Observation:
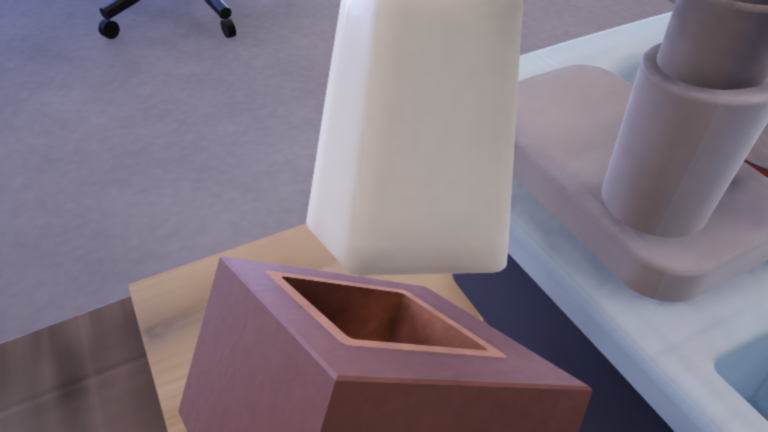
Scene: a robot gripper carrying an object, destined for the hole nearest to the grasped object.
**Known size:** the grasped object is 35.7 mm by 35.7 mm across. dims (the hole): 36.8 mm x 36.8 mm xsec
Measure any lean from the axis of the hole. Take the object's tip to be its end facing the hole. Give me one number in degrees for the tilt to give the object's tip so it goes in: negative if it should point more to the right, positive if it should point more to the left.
+10°
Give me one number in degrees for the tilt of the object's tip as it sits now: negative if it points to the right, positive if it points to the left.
-10°
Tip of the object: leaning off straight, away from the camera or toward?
Away
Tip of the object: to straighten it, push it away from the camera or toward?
Toward
